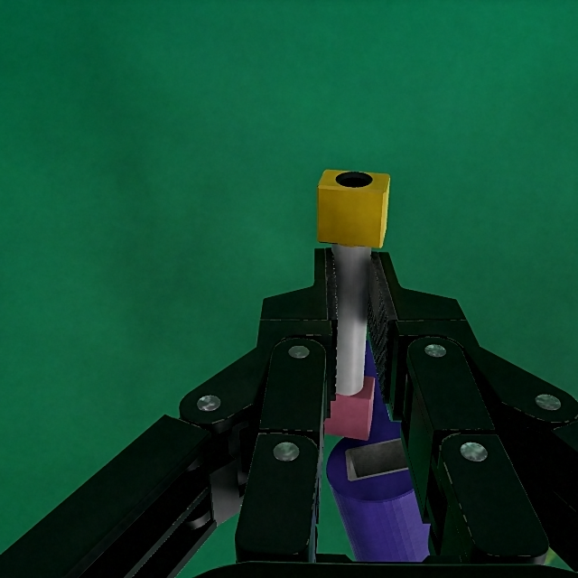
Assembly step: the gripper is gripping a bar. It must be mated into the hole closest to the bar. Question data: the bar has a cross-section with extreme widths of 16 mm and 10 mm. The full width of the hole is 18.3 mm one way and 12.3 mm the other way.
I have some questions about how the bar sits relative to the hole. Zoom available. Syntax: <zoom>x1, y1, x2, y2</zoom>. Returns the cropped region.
<zoom>200, 240, 500, 540</zoom>
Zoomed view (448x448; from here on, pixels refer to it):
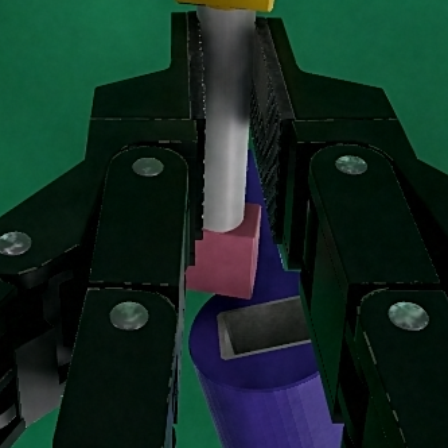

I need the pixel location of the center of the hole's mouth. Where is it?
[268, 325]

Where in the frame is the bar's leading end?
[215, 277]

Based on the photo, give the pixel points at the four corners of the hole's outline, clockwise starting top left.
[222, 314], [308, 296], [318, 337], [226, 356]

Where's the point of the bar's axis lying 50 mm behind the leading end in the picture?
[223, 82]

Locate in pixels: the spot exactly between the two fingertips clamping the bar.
[223, 60]

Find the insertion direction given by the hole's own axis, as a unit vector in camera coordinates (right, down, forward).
[0.28, 0.86, 0.42]

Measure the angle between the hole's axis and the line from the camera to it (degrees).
48 degrees

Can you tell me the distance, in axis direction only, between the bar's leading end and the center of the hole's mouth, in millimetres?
7.6 mm

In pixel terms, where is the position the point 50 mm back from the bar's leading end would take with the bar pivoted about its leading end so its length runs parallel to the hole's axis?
[150, 70]

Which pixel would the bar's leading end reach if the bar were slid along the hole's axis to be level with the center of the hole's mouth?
[224, 305]

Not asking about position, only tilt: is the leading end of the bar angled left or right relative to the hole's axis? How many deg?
Left, 14 degrees

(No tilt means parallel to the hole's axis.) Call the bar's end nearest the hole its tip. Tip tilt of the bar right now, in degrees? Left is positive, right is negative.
+14°

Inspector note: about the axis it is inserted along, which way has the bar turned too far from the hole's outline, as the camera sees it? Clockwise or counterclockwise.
clockwise

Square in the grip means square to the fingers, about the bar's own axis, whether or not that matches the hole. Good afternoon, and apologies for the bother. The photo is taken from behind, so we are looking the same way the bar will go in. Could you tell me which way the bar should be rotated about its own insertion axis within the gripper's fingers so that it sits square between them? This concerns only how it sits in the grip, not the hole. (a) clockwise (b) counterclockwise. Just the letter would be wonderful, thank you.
b

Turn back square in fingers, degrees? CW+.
-12°

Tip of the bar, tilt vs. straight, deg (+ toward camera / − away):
-11°

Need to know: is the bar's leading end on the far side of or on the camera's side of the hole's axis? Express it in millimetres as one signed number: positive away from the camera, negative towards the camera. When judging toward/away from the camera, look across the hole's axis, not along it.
+9.8

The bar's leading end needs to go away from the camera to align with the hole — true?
No

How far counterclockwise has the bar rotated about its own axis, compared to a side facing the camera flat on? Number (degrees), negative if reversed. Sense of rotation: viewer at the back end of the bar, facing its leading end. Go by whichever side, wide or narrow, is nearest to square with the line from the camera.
-7
